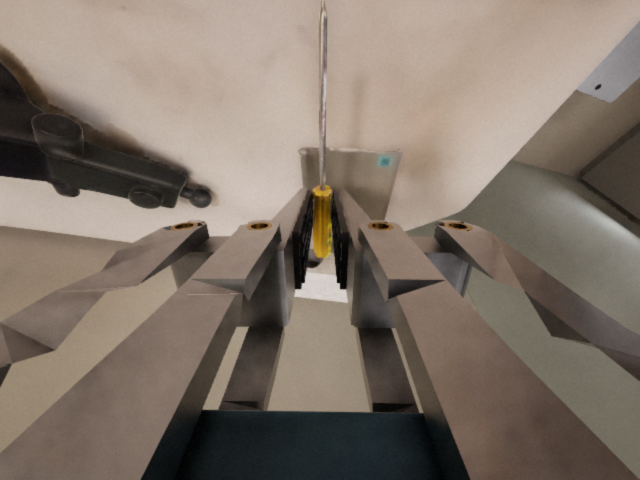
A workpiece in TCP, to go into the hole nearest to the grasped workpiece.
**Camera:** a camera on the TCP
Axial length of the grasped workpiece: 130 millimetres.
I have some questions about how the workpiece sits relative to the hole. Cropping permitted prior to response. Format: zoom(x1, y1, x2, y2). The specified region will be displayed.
zoom(280, 190, 380, 290)
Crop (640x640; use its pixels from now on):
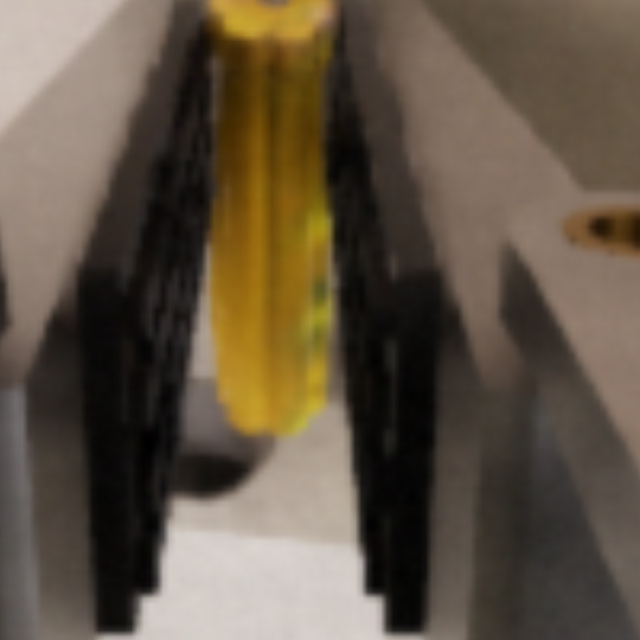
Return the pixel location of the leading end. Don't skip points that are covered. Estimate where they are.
x=272, y=404
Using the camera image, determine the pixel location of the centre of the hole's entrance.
x=194, y=434
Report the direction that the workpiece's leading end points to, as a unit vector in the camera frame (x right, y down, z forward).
[0.01, 0.66, 0.75]
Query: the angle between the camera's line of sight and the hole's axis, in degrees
38°
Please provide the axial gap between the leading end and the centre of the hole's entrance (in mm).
3.8 mm
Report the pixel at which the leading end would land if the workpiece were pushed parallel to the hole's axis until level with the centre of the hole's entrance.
x=272, y=424
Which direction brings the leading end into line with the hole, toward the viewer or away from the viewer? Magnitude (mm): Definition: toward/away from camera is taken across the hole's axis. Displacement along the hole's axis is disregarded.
Toward, 1.1 mm
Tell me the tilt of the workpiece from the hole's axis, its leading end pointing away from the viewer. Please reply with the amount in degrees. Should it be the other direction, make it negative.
1
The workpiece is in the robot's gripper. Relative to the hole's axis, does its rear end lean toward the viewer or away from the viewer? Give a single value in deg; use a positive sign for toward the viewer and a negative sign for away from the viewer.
1
